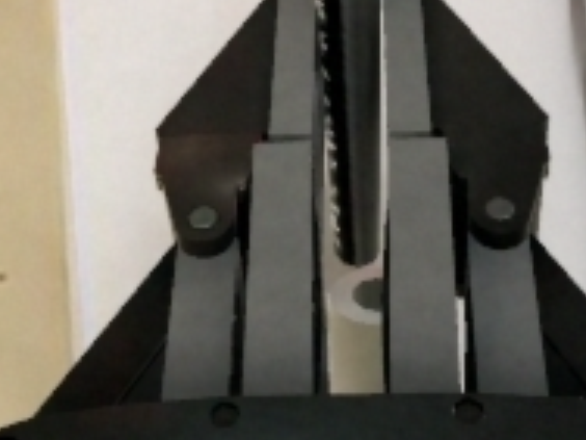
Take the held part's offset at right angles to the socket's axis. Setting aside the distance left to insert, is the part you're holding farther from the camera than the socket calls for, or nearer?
Nearer

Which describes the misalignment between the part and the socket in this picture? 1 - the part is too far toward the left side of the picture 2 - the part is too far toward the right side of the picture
1

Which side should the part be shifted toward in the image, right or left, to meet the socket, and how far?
Right, 4 mm

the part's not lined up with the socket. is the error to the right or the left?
to the left

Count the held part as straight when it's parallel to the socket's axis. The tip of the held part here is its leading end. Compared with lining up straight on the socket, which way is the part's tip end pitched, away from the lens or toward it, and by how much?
Away from the lens, 18°
